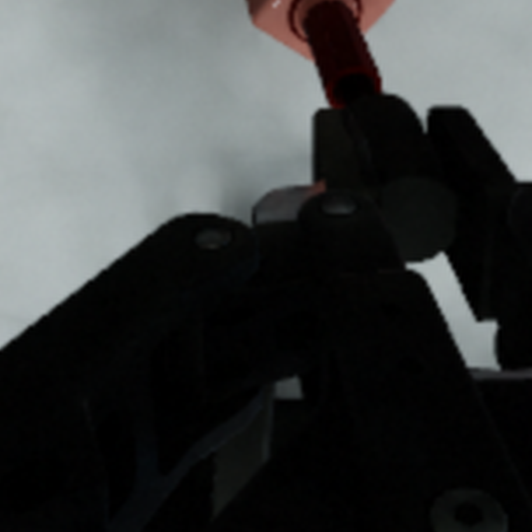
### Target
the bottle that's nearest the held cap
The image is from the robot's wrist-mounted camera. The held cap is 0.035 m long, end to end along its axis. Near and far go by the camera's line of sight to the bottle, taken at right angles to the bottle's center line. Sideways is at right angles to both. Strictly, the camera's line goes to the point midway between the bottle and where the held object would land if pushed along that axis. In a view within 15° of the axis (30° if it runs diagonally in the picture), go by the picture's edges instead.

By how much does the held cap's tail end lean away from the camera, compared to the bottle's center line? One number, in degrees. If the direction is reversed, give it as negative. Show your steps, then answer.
If it were straight, the held cap would be seen about 41° from end-on
It's seen about 27° from end-on
Its tail end leans 41 - 27 = 14° toward the camera, so its leading end points away from the camera
So: -14
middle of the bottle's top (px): (354, 90)
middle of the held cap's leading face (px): (377, 131)
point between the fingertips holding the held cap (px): (387, 154)
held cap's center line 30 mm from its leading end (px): (406, 206)
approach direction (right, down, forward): [-0.11, -0.53, 0.84]
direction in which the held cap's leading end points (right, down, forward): [-0.02, -0.33, 0.95]
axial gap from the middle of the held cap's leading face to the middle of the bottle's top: 14.3 mm
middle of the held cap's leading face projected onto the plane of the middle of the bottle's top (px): (361, 89)
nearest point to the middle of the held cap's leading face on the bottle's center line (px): (369, 132)
